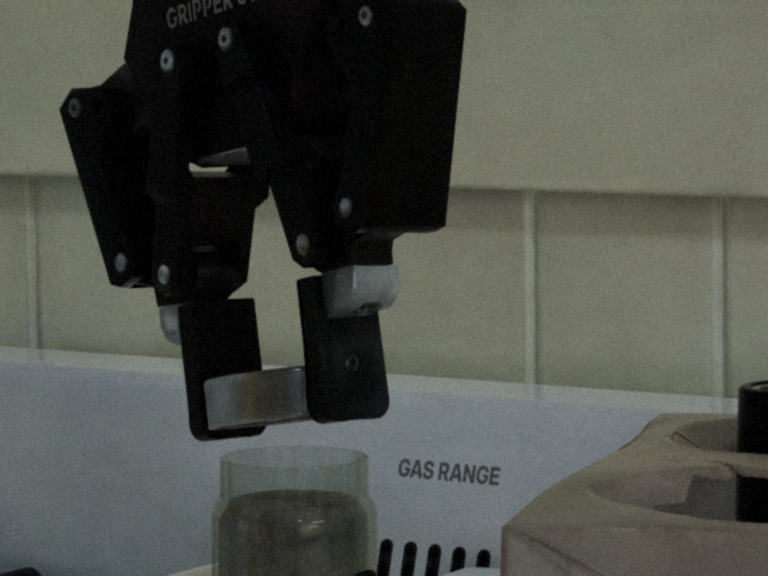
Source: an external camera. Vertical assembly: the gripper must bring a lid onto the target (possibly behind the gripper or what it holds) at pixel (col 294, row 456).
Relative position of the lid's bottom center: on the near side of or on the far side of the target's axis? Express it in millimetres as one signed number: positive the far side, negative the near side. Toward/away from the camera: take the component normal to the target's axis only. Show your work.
Bottom at (293, 420), target at (294, 456)
Gap along the axis ≈ 9.4 mm
Pushed straight on, it lands at (293, 456)
Its miss has a component of 0.2 px to the far side
Scale that way ≈ 0.58 px/mm
Offset = 0.2 / 0.58 = 0.3 mm
=> 0.3
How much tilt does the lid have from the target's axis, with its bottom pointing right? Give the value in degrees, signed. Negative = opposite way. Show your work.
Bottom at (293, 420)
10 mm back along its center line: (289, 382)
If it were straight, that would be at (293, 382)
The difference has a component of 4.2 px left
At about 3.84 px/mm, that's 4.2 / 3.84 = 1.1 mm
Its back end leans asin(1.1 / 10) = 6° that way, so its bottom points right
=> 6
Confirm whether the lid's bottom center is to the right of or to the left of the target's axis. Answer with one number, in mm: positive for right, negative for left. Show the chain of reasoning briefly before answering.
Bottom at (293, 420), target at (294, 456)
Gap along the axis ≈ 9.4 mm
Pushed straight on, it lands at (293, 456)
Its miss has a component of 0.2 px left
Scale that way ≈ 3.84 px/mm
Offset = 0.2 / 3.84 = 0.1 mm
=> -0.1
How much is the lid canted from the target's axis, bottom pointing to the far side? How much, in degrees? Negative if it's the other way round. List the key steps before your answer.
If it were straight, the lid would be seen about 82° from end-on
It's seen about 92° from end-on
Its back end leans 92 - 82 = 10° to the far side, so its bottom points to the near side
=> -10
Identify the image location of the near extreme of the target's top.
(294, 468)
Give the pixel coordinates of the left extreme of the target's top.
(219, 456)
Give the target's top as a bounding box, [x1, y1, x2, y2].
[219, 445, 368, 468]
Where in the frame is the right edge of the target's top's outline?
(369, 455)
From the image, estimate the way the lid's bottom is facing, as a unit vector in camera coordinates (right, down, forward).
[0.12, 0.99, -0.08]
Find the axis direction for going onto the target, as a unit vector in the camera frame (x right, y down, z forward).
[0.00, 1.00, 0.09]
